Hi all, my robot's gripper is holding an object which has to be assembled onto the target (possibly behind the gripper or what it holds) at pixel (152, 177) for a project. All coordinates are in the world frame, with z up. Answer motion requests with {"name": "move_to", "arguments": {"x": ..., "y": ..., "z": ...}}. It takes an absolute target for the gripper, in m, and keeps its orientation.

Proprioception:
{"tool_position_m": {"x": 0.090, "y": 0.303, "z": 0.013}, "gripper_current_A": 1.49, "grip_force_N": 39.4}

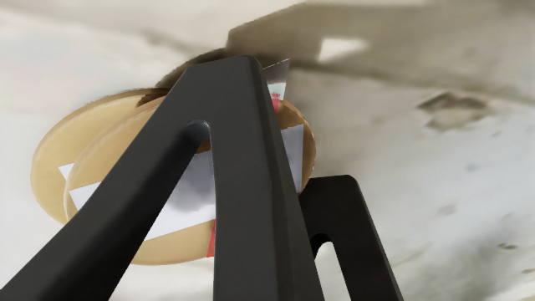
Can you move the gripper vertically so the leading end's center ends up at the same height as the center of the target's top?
{"name": "move_to", "arguments": {"x": 0.090, "y": 0.303, "z": 0.001}}
